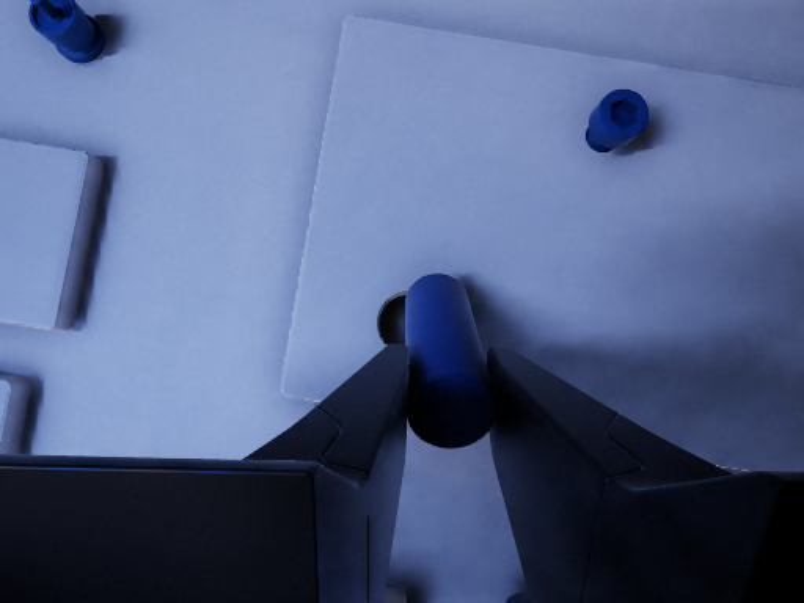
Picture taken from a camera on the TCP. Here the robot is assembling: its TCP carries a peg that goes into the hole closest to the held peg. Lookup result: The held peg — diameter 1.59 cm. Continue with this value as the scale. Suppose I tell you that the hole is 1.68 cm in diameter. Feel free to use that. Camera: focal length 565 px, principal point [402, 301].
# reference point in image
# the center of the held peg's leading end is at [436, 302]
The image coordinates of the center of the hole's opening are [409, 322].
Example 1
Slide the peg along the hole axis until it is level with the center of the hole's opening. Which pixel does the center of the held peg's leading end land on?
[434, 303]
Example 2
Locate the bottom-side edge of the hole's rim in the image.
[409, 354]
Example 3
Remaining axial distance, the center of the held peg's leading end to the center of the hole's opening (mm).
Unclear when looking along the axis: probably 0 to 13 mm. A look from the side would help.
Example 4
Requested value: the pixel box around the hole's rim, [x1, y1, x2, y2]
[377, 291, 440, 354]
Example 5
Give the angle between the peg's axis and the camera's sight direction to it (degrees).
24°
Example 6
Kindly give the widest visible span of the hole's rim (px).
64 px
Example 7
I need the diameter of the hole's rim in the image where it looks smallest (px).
63 px
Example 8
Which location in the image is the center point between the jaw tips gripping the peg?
[439, 371]
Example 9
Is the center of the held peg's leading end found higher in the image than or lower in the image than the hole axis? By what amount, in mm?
Higher, 5 mm
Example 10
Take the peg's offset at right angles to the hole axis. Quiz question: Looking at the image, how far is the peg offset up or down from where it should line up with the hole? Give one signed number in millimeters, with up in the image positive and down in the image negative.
+5 mm
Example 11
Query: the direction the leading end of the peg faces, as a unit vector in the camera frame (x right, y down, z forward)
[0.00, -0.40, 0.92]
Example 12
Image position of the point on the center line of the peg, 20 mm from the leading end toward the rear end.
[441, 337]
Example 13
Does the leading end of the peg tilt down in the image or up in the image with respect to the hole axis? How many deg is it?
Up, 27°
